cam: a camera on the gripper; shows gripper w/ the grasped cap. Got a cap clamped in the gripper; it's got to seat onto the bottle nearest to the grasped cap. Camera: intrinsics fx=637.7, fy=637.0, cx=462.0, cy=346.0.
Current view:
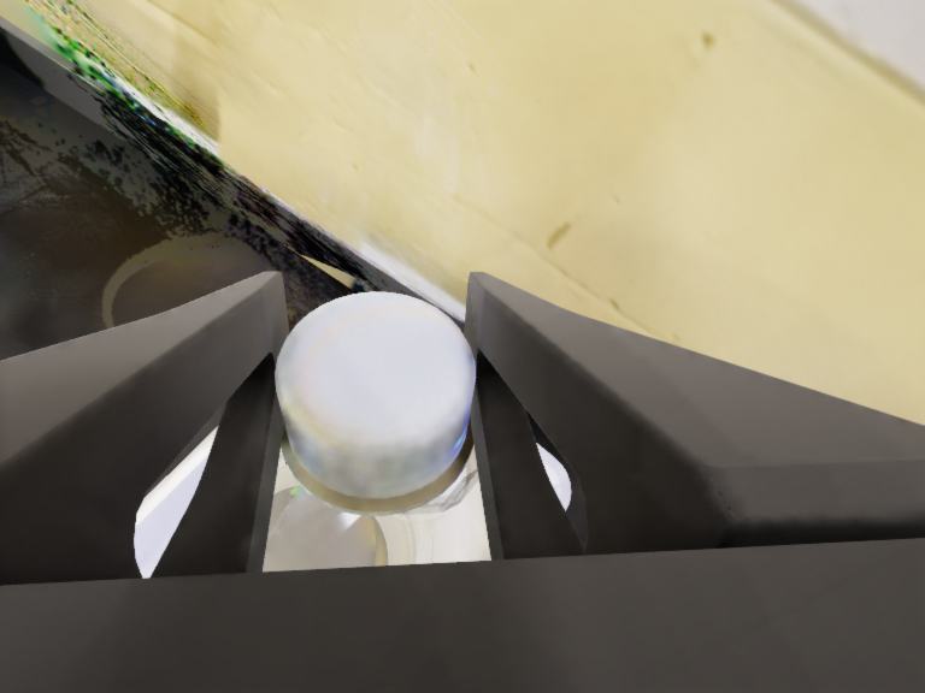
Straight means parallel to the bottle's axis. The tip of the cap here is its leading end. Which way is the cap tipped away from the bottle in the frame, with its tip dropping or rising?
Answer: dropping

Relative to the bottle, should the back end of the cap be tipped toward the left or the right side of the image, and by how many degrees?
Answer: Toward the right side, 12 degrees

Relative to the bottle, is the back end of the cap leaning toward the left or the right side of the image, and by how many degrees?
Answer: Toward the left side, 12 degrees

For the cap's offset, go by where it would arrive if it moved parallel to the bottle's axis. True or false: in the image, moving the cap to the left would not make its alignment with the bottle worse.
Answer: False

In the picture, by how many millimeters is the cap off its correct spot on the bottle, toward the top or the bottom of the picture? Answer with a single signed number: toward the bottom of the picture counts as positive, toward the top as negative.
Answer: +4.8 mm

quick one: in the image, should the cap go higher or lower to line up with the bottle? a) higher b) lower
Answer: a

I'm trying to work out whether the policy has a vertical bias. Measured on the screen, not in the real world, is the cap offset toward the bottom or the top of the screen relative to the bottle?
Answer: Bottom
